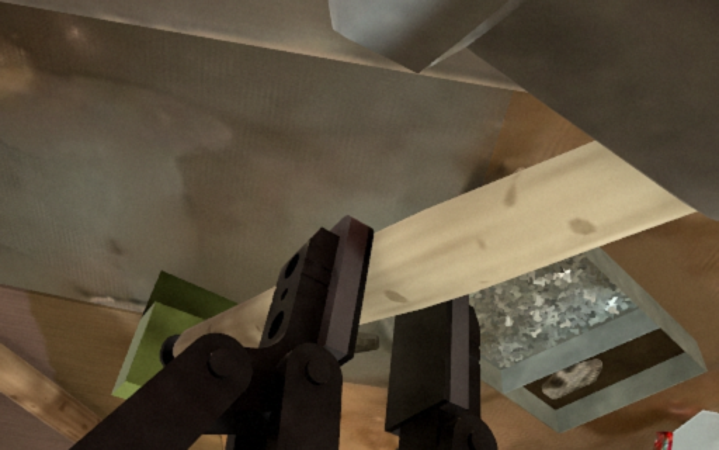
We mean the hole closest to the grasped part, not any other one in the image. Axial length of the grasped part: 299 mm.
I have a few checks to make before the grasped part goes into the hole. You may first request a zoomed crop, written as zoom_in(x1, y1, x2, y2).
zoom_in(110, 290, 260, 440)
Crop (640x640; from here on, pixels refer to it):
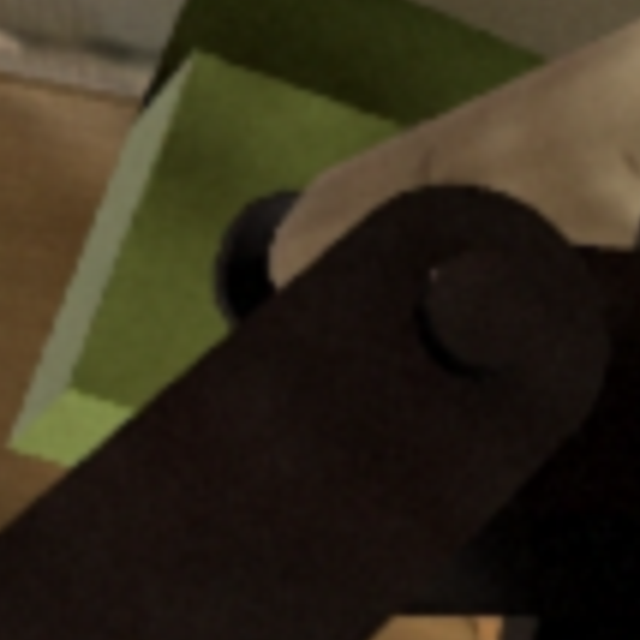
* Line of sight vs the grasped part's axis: 15 degrees
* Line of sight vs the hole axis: 19 degrees

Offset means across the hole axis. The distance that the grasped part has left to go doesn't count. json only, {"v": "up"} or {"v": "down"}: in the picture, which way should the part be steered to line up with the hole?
{"v": "up"}

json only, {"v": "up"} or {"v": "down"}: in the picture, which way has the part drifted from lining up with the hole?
{"v": "down"}
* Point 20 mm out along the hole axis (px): [367, 244]

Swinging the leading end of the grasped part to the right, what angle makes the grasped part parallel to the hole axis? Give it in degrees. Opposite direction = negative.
0
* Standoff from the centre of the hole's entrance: 15 mm
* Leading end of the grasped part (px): [338, 263]
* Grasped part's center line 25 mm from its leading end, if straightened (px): [400, 213]
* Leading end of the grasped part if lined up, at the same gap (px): [354, 254]
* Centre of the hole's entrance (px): [320, 281]
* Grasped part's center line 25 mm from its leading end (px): [396, 239]
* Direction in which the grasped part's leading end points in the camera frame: [-0.47, 0.26, 0.84]
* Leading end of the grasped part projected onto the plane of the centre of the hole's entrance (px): [304, 290]

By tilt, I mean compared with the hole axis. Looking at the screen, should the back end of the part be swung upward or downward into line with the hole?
upward
